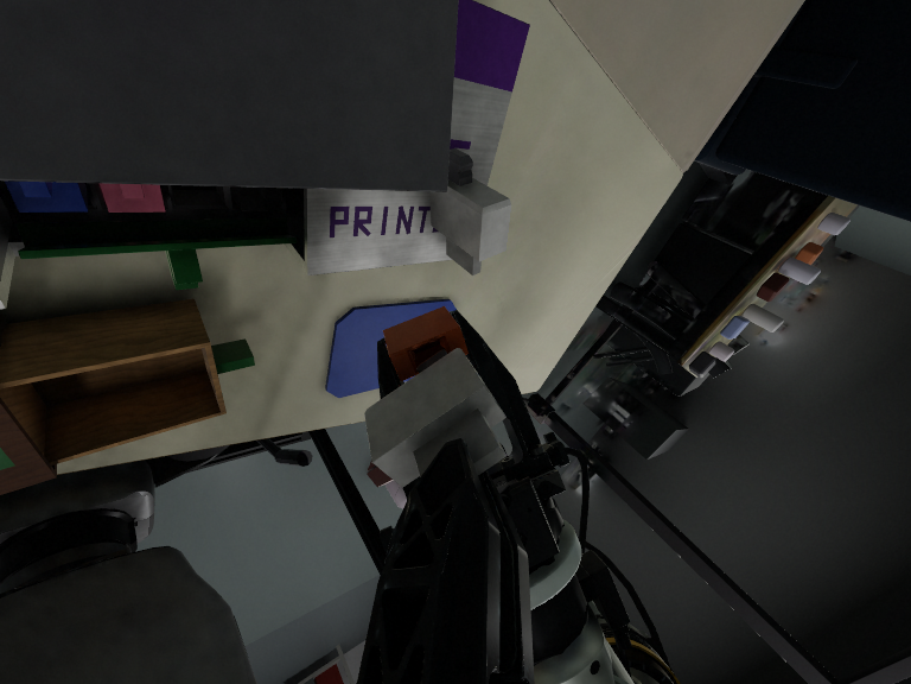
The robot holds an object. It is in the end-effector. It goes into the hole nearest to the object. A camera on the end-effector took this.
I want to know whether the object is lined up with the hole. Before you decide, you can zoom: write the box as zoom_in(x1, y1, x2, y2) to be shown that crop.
zoom_in(380, 290, 520, 430)
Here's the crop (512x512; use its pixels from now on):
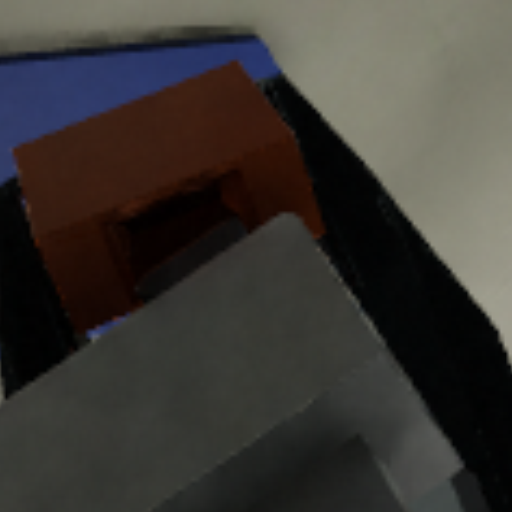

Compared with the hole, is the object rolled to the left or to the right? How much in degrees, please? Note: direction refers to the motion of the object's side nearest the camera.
14° left
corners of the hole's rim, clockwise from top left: [105, 226], [236, 173], [263, 246], [136, 298]
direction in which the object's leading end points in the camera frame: [-0.30, -0.47, 0.83]
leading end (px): [195, 260]

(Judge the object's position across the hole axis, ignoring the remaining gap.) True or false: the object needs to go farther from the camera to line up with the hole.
False

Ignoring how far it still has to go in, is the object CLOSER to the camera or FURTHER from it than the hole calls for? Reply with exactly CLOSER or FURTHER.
FURTHER
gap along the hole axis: 2 mm
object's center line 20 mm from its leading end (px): [244, 359]
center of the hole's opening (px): [185, 236]

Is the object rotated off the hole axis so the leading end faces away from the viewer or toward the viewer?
toward

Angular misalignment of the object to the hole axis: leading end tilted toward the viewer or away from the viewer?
toward

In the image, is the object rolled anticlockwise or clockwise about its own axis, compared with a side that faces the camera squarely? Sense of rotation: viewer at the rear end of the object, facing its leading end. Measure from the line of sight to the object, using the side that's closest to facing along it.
anticlockwise
